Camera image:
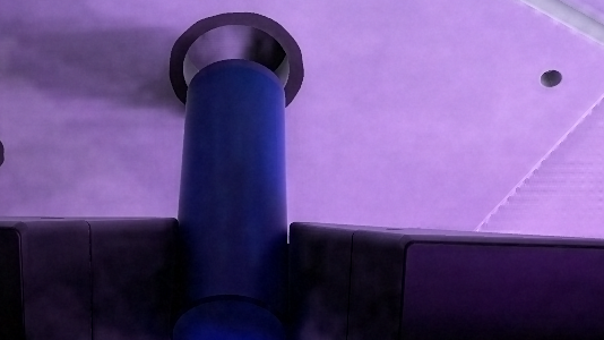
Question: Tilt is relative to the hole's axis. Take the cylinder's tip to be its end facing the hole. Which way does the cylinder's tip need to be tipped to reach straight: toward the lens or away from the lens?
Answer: Away from the lens, by 4°.

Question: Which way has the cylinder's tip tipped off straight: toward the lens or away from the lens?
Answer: Toward the lens, by 4°.

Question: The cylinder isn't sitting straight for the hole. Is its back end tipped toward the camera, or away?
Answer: Away

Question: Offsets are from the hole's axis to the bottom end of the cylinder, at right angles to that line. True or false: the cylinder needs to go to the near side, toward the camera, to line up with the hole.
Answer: True

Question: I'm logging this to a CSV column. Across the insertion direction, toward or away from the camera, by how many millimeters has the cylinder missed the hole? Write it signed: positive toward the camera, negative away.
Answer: -2.8
